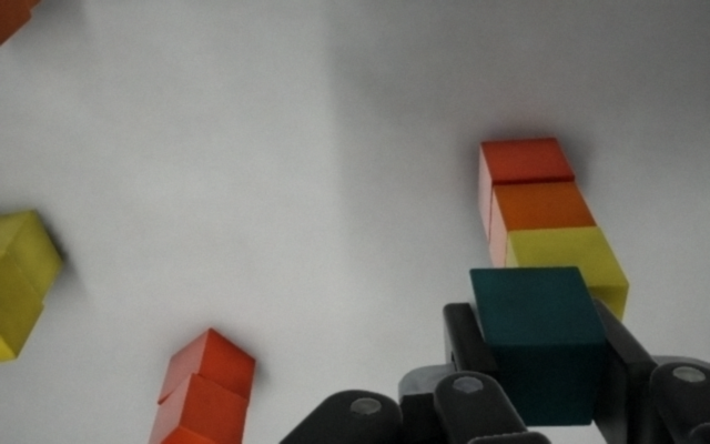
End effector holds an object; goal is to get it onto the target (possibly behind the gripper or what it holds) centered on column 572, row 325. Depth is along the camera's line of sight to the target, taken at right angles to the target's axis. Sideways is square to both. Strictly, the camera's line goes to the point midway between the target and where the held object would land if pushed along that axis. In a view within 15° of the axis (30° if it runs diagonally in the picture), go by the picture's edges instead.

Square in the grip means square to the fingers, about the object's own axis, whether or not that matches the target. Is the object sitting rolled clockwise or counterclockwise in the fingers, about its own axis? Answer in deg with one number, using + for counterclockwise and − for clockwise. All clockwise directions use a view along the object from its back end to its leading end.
-1
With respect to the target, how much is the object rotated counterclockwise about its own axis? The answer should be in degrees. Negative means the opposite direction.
-2
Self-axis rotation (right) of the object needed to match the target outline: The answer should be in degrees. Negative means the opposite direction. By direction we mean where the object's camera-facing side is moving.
-2
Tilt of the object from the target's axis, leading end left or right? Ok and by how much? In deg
0 deg
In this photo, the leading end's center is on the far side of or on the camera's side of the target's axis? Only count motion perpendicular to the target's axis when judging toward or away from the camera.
camera's side
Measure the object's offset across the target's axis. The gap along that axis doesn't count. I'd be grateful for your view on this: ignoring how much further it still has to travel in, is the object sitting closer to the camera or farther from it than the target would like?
closer
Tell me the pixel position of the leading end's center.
[517, 308]
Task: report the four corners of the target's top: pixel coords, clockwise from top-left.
[525, 288], [631, 283], [616, 358], [518, 363]
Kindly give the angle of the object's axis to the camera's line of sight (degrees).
43
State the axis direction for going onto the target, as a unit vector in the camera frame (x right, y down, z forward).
[0.00, -0.57, 0.82]
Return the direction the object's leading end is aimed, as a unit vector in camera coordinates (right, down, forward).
[-0.01, -0.56, 0.83]
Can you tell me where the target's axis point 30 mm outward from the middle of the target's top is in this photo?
[607, 417]
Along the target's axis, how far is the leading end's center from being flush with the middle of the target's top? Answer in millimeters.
6 mm
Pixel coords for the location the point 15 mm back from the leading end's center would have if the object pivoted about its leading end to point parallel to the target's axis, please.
[530, 352]
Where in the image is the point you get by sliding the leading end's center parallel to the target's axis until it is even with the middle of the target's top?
[512, 291]
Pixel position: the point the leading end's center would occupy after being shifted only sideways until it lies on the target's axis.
[579, 342]
